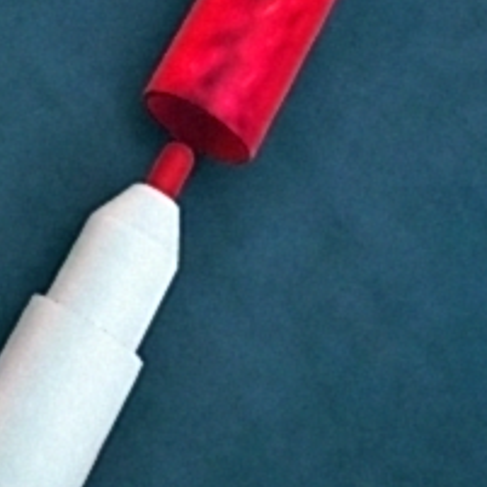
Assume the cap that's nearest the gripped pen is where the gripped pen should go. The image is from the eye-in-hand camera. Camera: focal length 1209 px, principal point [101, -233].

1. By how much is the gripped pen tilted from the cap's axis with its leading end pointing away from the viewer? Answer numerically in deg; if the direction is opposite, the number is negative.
-1
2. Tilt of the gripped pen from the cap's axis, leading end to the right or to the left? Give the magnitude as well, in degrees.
1° left
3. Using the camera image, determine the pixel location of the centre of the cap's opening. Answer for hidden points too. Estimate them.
[195, 129]
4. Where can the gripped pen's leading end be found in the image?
[183, 146]
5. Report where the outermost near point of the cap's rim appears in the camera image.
[203, 113]
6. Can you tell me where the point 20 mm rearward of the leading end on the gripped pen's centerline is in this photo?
[104, 296]
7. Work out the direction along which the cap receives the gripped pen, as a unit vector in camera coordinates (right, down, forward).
[0.50, -0.71, 0.50]
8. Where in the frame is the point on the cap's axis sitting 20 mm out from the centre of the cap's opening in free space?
[116, 274]
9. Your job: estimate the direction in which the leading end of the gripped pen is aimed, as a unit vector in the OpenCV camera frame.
[0.49, -0.72, 0.49]
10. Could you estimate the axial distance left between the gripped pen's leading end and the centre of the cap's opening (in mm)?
3
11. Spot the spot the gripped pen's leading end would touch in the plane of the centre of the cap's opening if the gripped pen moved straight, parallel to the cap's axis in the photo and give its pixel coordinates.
[193, 127]
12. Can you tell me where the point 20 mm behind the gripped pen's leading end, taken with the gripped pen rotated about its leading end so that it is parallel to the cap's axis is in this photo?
[102, 294]
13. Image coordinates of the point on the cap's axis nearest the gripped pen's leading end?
[184, 148]
